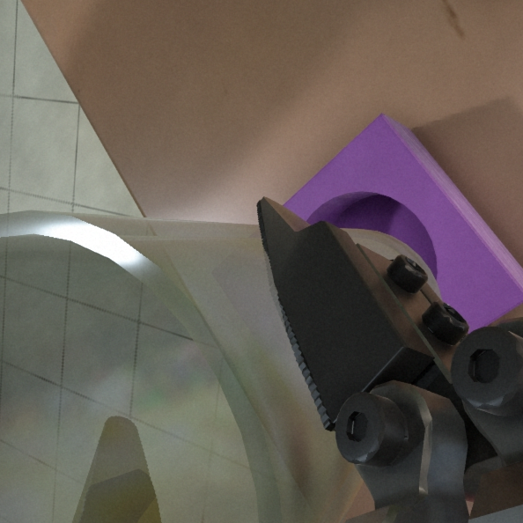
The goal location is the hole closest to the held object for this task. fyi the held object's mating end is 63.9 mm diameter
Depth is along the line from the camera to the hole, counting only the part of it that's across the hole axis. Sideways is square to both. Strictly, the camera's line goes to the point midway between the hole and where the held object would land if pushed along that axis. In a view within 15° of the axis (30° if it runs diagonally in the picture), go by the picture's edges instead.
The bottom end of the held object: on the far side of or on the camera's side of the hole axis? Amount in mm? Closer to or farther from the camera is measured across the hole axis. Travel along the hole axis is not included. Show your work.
Leading end at x=359, y=311, hole at x=360, y=267
Gap along the axis ≈ 33.7 mm
Pushed straight in, it lands at x=385, y=297
Its miss has a component of 11.2 px towards the camera
Scale that way ≈ 2.17 px/mm
Offset = 11.2 / 2.17 = 5.2 mm
So: camera's side, 5.2 mm

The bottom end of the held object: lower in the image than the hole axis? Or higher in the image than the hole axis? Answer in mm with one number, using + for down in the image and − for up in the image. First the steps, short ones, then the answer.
Leading end at x=359, y=311, hole at x=360, y=267
Gap along the axis ≈ 33.7 mm
Pushed straight in, it lands at x=385, y=297
Its miss has a component of 37.1 px down in the image
Scale that way ≈ 2.3 px/mm
Offset = 37.1 / 2.3 = 16.1 mm
So: 16.1

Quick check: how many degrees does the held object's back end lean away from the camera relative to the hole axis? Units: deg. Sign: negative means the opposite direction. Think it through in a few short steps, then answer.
Leading end at x=359, y=311
50 mm back along its center line: x=304, y=341
If it were straight, that would be at x=300, y=343
The difference has a component of 4.4 px towards the camera
At about 3.06 px/mm, that's 4.4 / 3.06 = 1.4 mm
Its back end leans asin(1.4 / 50) = 2° that way, so its leading end points away from the camera
So: -2
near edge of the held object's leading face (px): x=436, y=281
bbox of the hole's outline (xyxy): [292, 191, 437, 342]
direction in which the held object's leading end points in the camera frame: [0.41, -0.08, 0.91]
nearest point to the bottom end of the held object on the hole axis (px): x=330, y=277
